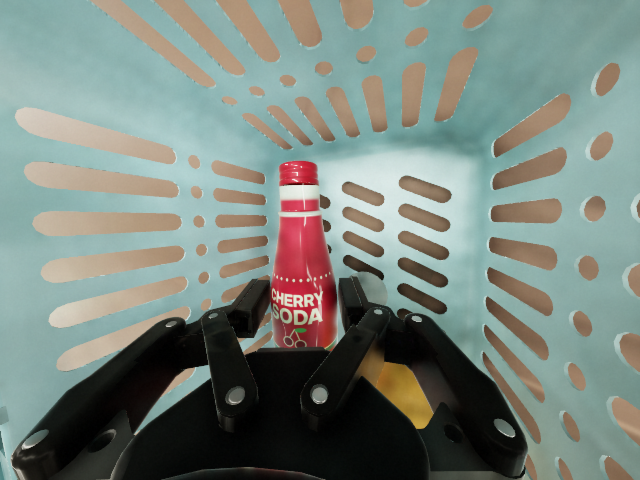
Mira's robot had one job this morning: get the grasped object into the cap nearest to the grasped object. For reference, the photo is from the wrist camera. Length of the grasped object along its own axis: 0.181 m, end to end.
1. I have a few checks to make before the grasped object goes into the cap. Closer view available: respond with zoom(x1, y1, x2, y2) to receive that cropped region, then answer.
zoom(180, 100, 390, 310)
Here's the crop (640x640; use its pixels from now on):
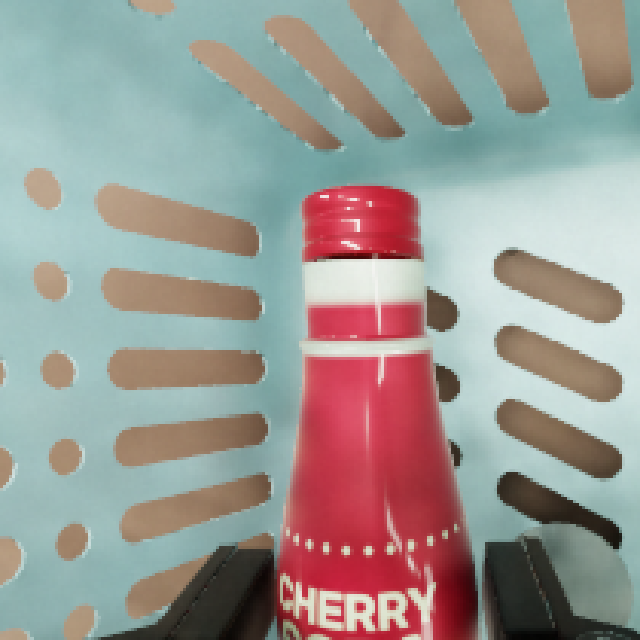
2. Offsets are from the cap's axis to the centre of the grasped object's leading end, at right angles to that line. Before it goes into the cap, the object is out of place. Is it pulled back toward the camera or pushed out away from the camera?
Pulled back
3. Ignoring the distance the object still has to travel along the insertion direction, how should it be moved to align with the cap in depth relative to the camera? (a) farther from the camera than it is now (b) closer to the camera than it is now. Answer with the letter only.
a
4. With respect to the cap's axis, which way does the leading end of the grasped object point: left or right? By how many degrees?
0.8° right
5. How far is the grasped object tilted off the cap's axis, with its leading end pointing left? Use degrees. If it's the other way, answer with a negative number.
-0.8
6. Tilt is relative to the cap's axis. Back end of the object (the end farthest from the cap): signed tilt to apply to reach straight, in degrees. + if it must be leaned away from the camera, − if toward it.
-6.7°
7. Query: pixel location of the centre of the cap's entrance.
(363, 264)
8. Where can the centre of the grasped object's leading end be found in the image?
(364, 263)
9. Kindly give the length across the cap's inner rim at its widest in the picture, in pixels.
111
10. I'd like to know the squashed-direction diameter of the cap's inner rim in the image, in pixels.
21
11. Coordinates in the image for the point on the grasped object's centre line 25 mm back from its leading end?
(368, 368)
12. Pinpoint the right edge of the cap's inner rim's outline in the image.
(418, 263)
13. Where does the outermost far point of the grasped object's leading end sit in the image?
(364, 267)
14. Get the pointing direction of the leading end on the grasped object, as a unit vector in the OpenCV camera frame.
[-0.02, -0.98, -0.20]
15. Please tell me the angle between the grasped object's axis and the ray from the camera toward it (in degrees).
86.3
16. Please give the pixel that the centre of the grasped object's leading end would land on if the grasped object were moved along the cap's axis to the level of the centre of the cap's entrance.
(363, 250)
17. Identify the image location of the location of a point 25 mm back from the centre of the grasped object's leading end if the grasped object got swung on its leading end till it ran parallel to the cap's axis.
(370, 369)
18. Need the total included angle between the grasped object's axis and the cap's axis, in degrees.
6.7
